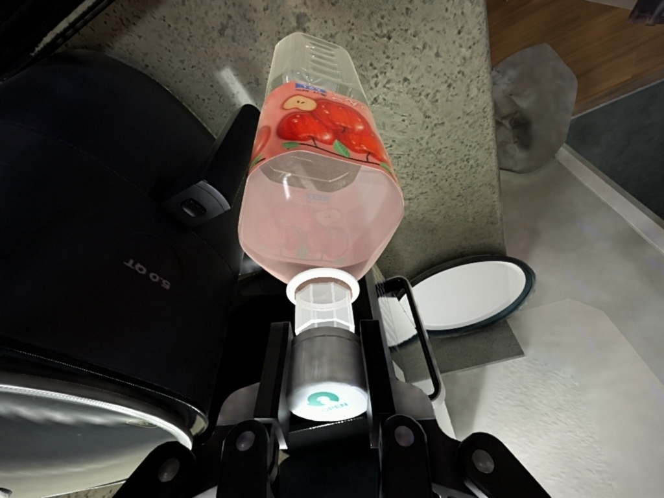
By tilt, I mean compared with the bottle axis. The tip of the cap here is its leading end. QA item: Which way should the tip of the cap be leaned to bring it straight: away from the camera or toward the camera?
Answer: The tip should be leaned 10° toward the camera.

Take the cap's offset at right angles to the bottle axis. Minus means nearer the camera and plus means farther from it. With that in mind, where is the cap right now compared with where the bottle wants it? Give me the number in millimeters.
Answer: +4 mm

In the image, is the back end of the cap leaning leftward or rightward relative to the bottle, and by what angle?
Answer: Leftward, 3°

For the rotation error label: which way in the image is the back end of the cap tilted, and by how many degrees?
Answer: Left, 3°
